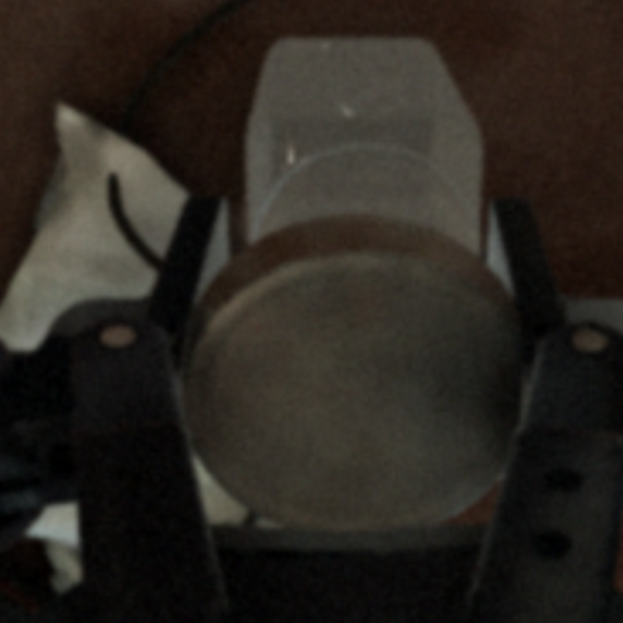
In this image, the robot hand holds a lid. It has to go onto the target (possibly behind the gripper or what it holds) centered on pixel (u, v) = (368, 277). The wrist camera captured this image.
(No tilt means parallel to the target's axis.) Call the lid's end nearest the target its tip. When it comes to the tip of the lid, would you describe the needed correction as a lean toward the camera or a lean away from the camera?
Away

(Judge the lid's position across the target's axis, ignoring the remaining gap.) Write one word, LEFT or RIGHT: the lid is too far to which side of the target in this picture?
LEFT
